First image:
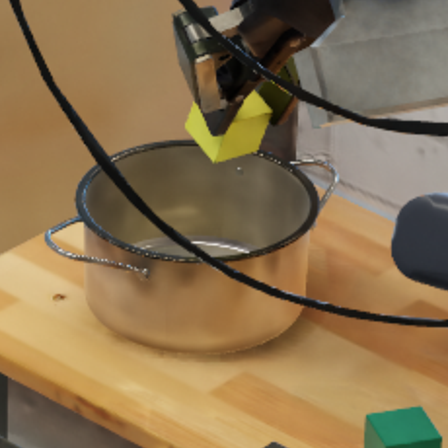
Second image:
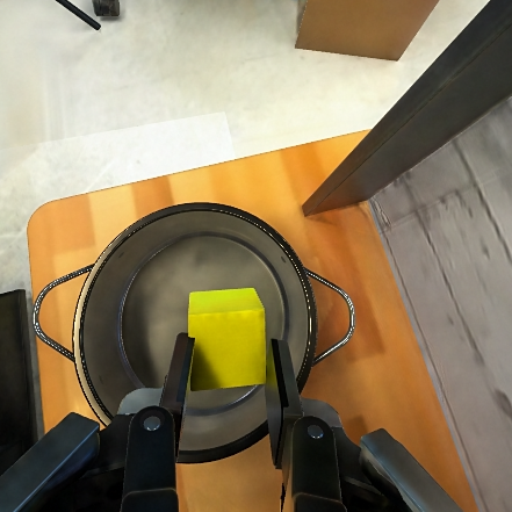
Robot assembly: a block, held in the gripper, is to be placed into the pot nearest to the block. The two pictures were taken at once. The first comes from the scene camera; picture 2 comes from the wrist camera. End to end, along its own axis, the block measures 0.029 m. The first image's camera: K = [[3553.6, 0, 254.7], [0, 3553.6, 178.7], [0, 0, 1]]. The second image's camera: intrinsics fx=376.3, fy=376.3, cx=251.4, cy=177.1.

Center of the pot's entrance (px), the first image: (197, 197)
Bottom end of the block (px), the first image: (220, 139)
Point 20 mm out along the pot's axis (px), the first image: (198, 165)
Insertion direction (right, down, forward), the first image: [-0.03, 0.87, 0.49]
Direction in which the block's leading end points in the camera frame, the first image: [-0.27, 0.70, 0.66]
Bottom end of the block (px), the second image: (223, 321)
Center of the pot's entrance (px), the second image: (197, 319)
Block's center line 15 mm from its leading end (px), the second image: (225, 334)
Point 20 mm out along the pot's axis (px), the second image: (194, 320)
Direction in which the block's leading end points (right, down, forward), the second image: [-0.14, 0.00, 0.99]
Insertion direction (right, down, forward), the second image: [-0.06, 0.32, 0.94]
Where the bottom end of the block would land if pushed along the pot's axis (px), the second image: (223, 319)
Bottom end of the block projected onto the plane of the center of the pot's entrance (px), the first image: (219, 191)

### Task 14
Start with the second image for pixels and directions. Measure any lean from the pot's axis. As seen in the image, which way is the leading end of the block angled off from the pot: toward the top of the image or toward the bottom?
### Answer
top

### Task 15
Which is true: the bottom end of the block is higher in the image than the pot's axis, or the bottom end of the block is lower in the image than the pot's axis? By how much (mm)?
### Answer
0.2 mm higher

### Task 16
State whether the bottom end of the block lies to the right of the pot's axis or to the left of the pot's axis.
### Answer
Right

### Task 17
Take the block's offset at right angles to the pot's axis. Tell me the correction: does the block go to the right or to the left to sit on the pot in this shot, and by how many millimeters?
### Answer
To the left, 13.7 millimeters

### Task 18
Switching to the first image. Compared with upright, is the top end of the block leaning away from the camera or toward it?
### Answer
toward
